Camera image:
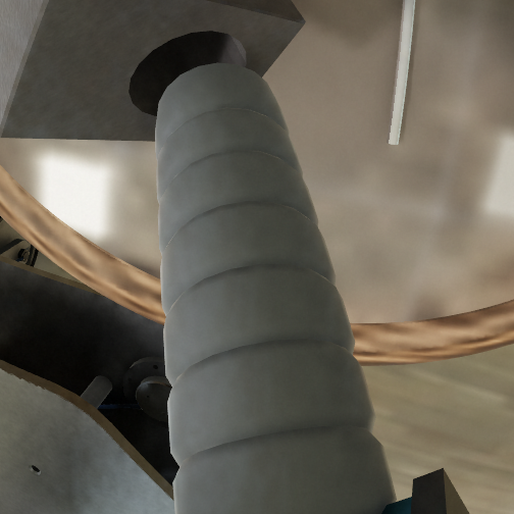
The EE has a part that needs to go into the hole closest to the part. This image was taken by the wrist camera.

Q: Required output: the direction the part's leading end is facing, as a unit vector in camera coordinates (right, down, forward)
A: [-0.09, -0.66, 0.75]
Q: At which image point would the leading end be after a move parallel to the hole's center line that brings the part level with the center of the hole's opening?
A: (198, 73)
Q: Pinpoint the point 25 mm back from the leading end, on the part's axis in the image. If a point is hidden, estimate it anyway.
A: (233, 201)
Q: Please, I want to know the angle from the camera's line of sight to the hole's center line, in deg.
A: 52.7°
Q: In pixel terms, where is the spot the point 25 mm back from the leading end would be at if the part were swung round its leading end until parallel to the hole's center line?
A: (264, 217)
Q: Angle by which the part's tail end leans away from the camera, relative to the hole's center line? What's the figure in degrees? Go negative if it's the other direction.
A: -20.7
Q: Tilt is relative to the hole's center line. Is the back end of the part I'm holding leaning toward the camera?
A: Yes.
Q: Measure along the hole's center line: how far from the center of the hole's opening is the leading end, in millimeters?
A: 11.6 mm
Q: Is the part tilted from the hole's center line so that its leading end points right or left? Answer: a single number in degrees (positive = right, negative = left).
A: 9.0
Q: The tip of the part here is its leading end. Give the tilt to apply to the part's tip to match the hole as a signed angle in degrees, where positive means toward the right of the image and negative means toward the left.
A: -9.0°
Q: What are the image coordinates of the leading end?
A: (216, 113)
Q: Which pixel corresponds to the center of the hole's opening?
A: (189, 77)
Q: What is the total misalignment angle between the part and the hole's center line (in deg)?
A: 22.4°
